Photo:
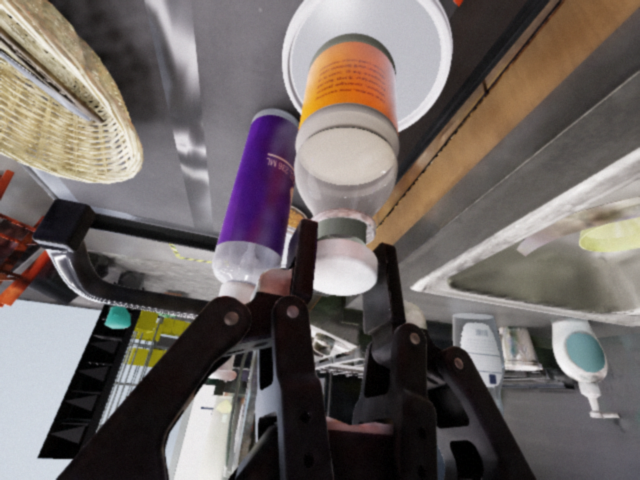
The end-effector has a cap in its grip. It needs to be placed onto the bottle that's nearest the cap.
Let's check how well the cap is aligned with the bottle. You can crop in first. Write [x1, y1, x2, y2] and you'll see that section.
[250, 150, 390, 290]
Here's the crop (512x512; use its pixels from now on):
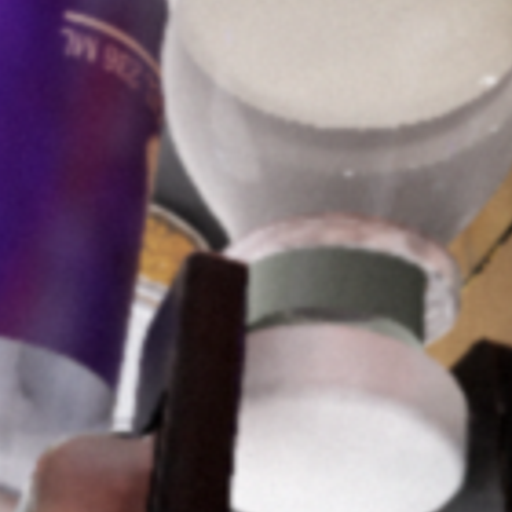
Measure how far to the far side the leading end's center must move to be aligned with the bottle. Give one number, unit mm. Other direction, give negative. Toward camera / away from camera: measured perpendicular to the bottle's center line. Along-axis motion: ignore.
9.8
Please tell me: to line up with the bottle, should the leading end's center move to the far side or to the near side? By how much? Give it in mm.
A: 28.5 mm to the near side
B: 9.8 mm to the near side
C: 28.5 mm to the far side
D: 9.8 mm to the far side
D
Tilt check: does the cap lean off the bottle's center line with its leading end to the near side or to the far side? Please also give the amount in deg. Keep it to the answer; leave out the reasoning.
8° to the far side
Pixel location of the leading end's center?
(325, 406)
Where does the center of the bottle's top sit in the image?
(338, 309)
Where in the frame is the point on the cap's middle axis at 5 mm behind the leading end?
(322, 441)
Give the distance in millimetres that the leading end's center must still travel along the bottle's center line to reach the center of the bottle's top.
19.5 mm
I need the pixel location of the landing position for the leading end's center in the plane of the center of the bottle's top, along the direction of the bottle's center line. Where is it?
(334, 273)
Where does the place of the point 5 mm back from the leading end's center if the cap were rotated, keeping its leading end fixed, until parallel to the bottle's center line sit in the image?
(323, 443)
